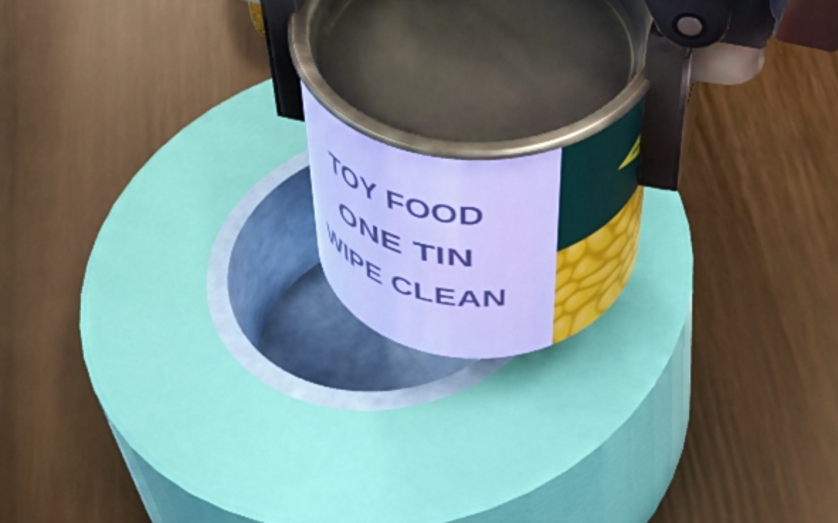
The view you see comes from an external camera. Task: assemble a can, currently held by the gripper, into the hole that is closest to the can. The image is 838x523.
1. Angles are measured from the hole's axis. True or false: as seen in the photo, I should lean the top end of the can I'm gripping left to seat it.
True
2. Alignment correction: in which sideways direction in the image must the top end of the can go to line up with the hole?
Left
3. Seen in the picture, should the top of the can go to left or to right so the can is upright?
left
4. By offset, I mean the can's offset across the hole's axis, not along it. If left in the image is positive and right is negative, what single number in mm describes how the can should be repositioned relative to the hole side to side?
+19 mm
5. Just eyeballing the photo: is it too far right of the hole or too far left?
It's too far right.
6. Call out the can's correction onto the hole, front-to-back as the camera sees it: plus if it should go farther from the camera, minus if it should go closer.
+14 mm
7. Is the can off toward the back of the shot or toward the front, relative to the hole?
Toward the front
